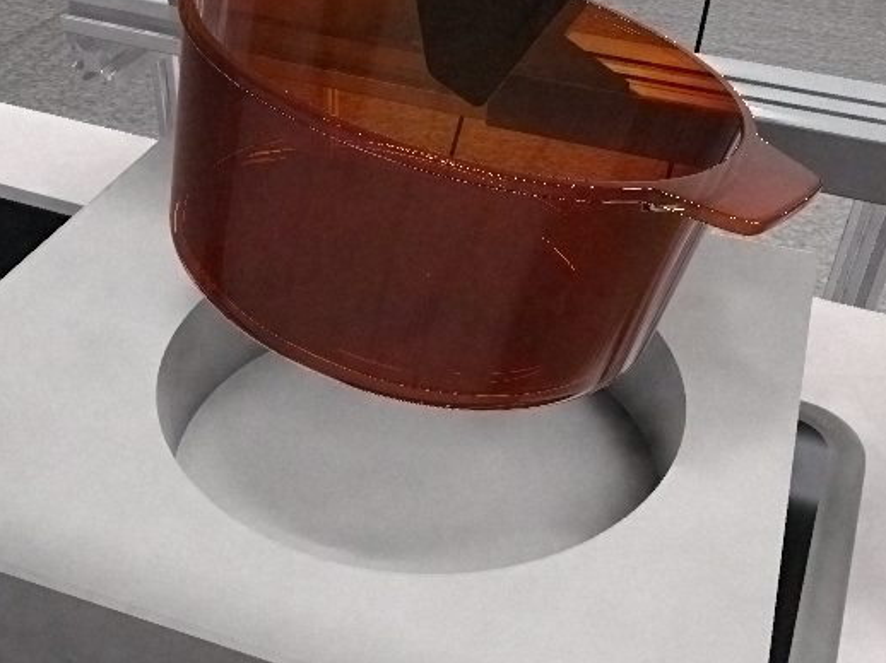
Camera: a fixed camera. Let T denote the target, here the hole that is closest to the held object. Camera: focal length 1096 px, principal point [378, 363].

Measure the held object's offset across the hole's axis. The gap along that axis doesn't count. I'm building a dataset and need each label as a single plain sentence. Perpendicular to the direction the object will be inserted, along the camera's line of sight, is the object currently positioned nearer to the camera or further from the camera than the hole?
It is positioned further from the camera.
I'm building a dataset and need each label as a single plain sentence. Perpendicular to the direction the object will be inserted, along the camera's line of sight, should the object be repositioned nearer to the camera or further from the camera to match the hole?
It should be repositioned nearer to the camera.
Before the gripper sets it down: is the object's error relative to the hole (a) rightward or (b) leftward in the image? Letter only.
b
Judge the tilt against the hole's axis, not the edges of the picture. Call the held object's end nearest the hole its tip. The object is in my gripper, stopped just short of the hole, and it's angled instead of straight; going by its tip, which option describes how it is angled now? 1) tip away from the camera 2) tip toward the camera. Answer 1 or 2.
2
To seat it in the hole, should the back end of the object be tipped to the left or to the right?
left
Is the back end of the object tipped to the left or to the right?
right
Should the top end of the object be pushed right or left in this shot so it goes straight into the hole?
Left.
